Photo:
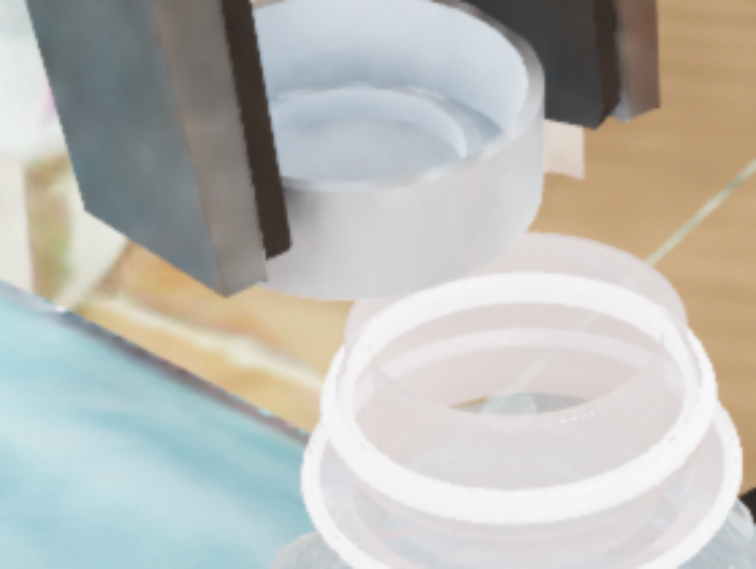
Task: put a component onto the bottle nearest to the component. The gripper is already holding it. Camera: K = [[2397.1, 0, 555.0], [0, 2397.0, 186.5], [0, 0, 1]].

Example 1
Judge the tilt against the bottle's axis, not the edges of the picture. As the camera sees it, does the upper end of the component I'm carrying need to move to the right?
No
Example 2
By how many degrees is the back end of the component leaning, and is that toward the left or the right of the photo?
2°, toward the right.
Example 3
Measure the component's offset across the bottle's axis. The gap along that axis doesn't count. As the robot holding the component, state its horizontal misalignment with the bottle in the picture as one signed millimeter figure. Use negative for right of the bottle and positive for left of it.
+13 mm
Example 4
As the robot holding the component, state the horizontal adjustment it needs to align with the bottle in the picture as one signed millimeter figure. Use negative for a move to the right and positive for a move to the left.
-13 mm
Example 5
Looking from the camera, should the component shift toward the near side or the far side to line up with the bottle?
Near side
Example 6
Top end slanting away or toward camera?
toward
